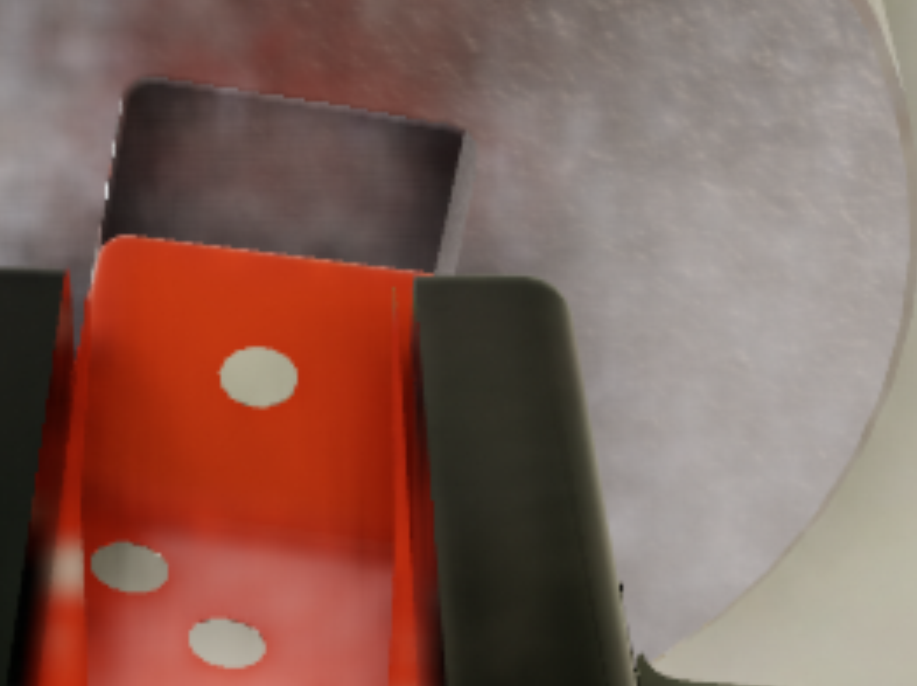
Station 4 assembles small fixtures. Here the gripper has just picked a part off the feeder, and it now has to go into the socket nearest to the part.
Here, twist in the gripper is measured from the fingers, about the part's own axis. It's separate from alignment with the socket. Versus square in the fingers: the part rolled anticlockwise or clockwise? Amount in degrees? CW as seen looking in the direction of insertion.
2.3 deg clockwise

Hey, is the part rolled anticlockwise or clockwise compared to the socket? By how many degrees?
4.8 deg anticlockwise

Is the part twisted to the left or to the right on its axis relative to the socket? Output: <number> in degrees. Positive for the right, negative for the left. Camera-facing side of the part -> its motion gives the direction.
-4.8

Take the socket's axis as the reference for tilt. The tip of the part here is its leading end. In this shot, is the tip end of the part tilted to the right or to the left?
It's tilted to the right.

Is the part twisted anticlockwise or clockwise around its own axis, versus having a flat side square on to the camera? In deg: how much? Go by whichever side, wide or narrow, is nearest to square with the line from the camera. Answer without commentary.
3.2 deg anticlockwise

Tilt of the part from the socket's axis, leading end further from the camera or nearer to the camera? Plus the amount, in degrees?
17.2 deg nearer

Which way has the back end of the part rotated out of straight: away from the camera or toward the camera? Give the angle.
Away from the camera, 17.2°
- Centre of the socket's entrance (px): x=275, y=255
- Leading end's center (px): x=272, y=359
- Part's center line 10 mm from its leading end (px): x=243, y=537
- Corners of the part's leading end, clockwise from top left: x=102, y=217, x=462, y=263, x=433, y=493, x=96, y=448
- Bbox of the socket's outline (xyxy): [75, 69, 485, 432]
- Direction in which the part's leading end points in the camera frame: [0.17, -0.69, 0.71]
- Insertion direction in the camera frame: [0.11, -0.45, 0.89]
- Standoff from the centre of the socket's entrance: 8.9 mm
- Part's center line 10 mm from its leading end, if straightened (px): x=260, y=486
